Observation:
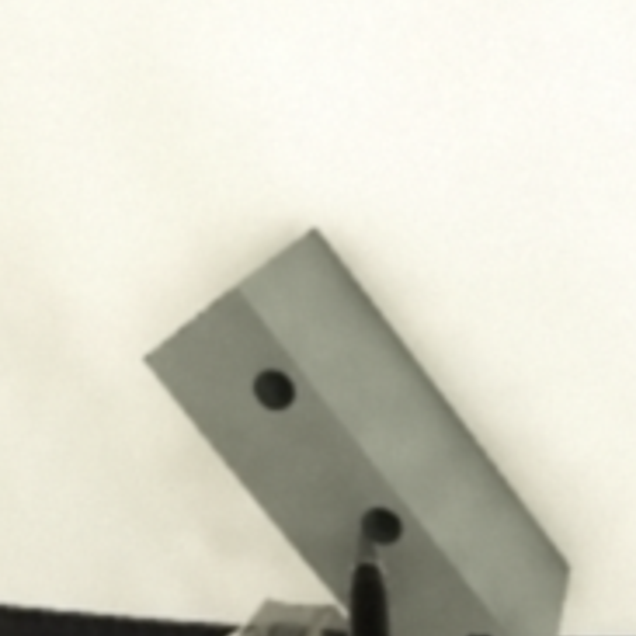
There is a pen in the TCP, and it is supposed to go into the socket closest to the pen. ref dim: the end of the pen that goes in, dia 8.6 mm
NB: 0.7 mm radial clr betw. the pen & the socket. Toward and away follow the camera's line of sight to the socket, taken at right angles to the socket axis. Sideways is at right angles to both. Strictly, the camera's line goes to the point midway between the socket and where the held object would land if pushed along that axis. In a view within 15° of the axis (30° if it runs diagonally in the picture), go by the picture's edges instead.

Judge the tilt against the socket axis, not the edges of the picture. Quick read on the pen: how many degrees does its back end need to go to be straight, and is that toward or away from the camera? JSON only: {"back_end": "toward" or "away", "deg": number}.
{"back_end": "away", "deg": 8}

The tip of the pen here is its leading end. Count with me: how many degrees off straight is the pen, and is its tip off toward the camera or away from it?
8 degrees, away from the camera.

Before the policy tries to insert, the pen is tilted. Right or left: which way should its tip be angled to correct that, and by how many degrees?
Right, 15 degrees

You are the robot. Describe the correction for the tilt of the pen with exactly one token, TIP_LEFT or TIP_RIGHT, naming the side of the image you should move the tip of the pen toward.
TIP_RIGHT

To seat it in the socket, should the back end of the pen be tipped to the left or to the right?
left

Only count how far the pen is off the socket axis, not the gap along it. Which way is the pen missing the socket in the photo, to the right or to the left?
It's missing it to the left.

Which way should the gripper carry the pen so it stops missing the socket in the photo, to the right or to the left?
It should carry it to the right.
